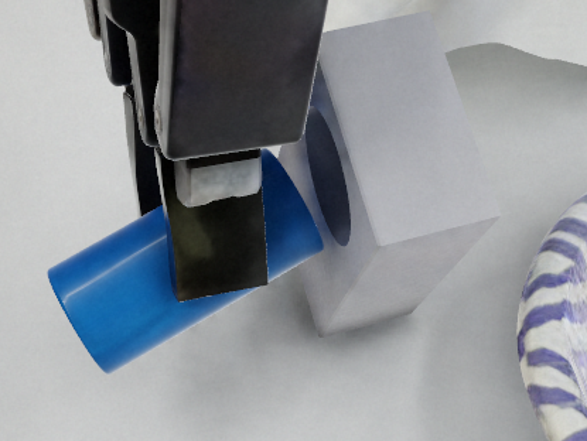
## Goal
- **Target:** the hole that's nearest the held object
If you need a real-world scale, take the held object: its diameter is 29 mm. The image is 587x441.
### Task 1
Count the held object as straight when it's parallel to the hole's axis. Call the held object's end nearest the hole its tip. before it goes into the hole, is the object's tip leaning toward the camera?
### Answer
yes
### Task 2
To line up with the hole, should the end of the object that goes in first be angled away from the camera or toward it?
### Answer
away
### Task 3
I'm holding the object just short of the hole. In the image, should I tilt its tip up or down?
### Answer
Down
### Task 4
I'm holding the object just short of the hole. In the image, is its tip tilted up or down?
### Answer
Up
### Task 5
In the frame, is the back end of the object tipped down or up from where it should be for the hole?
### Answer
down
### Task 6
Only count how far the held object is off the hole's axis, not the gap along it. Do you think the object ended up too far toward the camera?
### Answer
No
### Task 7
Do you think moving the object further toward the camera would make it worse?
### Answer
No
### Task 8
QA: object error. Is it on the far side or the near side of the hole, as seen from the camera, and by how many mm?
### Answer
Far side, 14.1 mm
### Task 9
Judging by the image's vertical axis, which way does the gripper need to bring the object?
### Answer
Up
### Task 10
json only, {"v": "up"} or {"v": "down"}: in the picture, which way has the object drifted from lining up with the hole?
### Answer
{"v": "down"}
